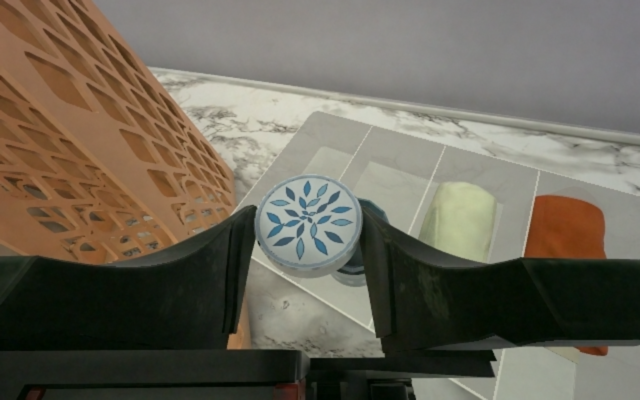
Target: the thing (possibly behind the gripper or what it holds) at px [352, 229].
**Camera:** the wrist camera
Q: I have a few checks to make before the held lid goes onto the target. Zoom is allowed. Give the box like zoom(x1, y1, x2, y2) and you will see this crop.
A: zoom(180, 100, 410, 330)
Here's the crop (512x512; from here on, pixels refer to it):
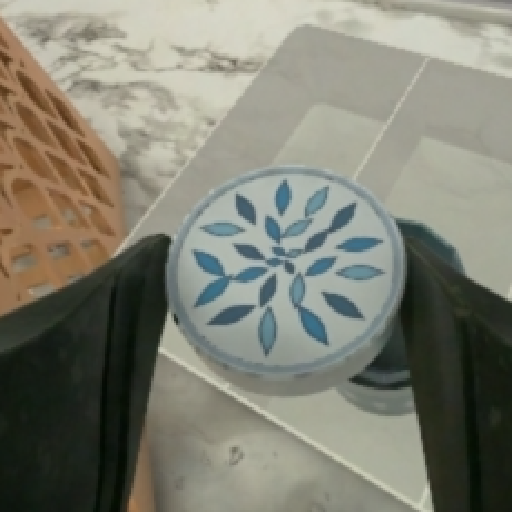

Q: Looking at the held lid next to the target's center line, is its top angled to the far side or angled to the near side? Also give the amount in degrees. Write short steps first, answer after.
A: Leading end at (289, 284)
10 mm back along its center line: (286, 268)
If it were straight, that would be at (282, 269)
The difference has a component of 1.0 px to the far side
At about 3.28 px/mm, that's 1.0 / 3.28 = 0.3 mm
Its top leans asin(0.3 / 10) = 2° that way, so its leading end points to the near side
Answer: far side, 2°

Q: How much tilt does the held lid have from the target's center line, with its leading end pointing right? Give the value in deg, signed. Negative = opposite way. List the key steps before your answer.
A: Leading end at (289, 284)
10 mm back along its center line: (286, 268)
If it were straight, that would be at (282, 269)
The difference has a component of 4.0 px right
At about 3.66 px/mm, that's 4.0 / 3.66 = 1.1 mm
Its top leans asin(1.1 / 10) = 6° that way, so its leading end points left
Answer: -6

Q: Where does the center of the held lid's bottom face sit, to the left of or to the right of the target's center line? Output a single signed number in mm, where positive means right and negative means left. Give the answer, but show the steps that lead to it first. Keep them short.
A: Leading end at (289, 284), target at (383, 288)
Gap along the axis ≈ 27.7 mm
Pushed straight on, it lands at (305, 316)
Its miss has a component of 82.5 px left
Scale that way ≈ 2.98 px/mm
Offset = 82.5 / 2.98 = 27.7 mm
Answer: -27.7

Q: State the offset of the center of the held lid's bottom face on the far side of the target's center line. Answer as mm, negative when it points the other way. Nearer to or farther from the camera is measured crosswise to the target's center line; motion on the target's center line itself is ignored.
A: -2.6

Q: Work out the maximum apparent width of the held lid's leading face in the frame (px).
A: 223 px

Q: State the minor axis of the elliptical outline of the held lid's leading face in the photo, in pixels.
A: 200 px

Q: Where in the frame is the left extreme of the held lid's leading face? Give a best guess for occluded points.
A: (179, 308)

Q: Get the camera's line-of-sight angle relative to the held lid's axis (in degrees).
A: 27°

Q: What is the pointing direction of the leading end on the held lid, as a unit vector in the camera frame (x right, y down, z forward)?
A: [0.05, 0.54, 0.84]
